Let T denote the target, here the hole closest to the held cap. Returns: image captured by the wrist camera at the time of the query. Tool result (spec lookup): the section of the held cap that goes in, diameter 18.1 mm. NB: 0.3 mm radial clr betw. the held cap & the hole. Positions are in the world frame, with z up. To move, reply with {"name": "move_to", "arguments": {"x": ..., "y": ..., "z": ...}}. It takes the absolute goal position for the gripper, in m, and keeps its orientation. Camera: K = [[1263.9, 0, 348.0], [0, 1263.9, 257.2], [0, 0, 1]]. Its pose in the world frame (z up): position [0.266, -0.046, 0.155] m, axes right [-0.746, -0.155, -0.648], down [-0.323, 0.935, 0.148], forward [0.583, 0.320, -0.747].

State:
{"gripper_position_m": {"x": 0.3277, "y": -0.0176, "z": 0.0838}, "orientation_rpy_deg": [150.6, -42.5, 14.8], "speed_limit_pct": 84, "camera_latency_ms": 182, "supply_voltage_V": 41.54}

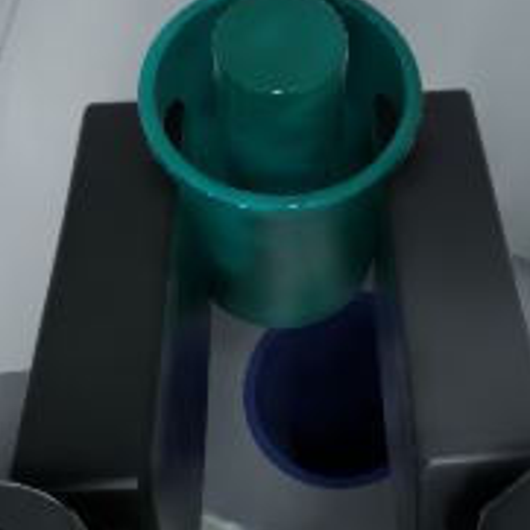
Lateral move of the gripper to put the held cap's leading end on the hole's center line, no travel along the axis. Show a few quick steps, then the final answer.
Now at {"x": 0.3277, "y": -0.0176, "z": 0.0838}
Move by {"x": -0.0017, "y": 0.0028, "z": 0.0017}
x: 0.3277 - 0.0017 = 0.3260
y: -0.0176 + 0.0028 = -0.0148
z: 0.0838 + 0.0017 = 0.0855
Answer: {"name": "move_to", "arguments": {"x": 0.3260, "y": -0.0148, "z": 0.0855}}
